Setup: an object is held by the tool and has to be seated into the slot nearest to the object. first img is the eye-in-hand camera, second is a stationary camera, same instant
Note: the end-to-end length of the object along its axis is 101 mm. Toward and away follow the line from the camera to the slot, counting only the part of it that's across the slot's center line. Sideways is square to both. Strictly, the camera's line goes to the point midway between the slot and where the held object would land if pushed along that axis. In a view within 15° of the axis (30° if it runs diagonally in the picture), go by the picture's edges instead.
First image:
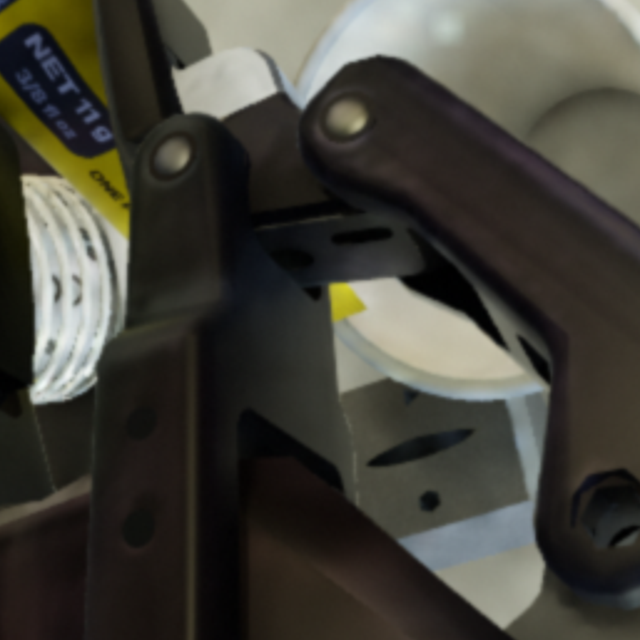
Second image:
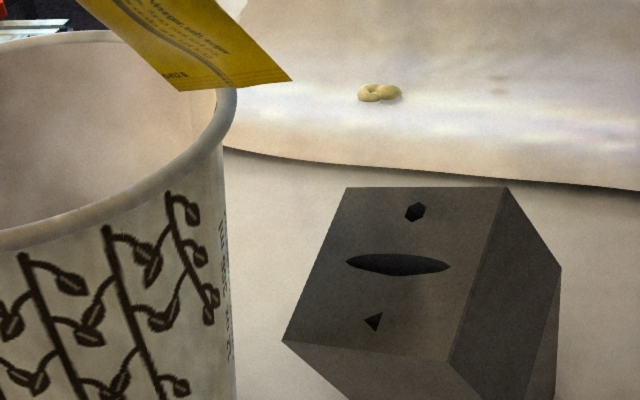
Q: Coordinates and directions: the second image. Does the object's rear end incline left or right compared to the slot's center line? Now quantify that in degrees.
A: left, 3 degrees
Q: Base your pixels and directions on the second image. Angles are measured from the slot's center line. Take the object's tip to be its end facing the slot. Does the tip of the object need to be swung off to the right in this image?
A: No.
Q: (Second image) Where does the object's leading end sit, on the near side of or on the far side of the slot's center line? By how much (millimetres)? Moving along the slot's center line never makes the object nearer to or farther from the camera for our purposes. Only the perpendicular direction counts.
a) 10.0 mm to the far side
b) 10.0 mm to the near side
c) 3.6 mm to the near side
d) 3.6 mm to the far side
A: c
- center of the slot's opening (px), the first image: [419, 447]
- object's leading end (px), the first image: [302, 332]
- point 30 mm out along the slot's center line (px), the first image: [380, 406]
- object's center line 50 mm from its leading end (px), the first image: [174, 190]
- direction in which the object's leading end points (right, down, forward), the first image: [0.56, 0.58, 0.60]
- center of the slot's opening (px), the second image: [395, 264]
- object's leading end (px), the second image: [233, 88]
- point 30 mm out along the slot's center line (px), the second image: [330, 192]
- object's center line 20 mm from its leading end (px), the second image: [163, 20]
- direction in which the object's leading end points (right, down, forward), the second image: [0.54, 0.50, 0.68]
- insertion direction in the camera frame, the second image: [0.52, 0.57, 0.64]
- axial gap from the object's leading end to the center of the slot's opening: 67.9 mm
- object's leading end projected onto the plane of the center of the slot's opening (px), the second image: [400, 274]
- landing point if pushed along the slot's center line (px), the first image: [408, 441]
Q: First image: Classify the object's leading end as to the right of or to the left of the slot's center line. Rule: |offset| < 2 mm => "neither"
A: left
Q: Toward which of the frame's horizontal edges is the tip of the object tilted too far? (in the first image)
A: Toward the bottom edge
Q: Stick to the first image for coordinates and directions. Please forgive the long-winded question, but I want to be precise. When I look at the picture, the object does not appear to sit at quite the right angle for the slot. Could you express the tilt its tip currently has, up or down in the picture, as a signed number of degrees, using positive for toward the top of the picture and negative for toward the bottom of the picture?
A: -4°
